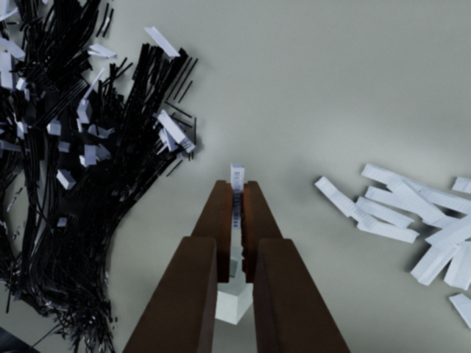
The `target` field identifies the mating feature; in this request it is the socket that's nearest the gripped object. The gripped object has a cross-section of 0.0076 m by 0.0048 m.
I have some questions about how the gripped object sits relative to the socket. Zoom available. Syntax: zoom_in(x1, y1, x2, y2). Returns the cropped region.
zoom_in(140, 140, 320, 320)
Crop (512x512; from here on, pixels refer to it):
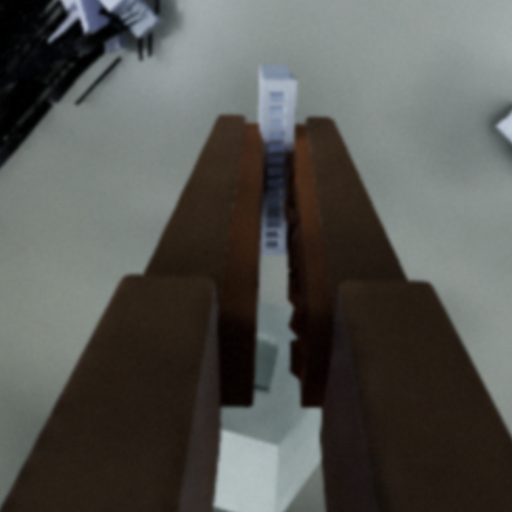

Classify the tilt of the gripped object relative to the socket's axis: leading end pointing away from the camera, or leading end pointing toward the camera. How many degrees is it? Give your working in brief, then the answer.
If it were straight, the gripped object would be seen about 47° from end-on
It's seen about 48° from end-on
Its tail end leans 48 - 47 = 1° away from the camera, so its leading end points toward the camera
Answer: toward, 1°

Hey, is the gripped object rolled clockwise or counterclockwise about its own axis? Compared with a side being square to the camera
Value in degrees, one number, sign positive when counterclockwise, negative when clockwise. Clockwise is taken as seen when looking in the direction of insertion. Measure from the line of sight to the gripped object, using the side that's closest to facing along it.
6

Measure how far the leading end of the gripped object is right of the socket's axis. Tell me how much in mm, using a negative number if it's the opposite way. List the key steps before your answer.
Leading end at (271, 240), socket at (255, 358)
Gap along the axis ≈ 33.0 mm
Pushed straight in, it lands at (267, 361)
Its miss has a component of 12.3 px right
Scale that way ≈ 4.81 px/mm
Offset = 12.3 / 4.81 = 2.6 mm
Answer: 2.6

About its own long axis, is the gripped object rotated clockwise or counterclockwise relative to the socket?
counterclockwise

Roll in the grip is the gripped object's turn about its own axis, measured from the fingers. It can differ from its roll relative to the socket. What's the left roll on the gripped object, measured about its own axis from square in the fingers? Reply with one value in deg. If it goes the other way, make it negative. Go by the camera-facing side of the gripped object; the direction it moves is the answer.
-5

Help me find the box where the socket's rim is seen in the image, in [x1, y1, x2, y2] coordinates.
[225, 329, 281, 392]

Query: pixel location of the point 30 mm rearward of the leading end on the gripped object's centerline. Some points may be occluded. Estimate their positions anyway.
(277, 78)

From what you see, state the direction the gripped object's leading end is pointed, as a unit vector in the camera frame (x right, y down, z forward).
[-0.03, 0.91, 0.41]

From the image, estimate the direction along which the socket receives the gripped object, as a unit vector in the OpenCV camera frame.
[-0.03, 0.90, 0.43]

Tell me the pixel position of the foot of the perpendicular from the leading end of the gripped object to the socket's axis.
(256, 237)
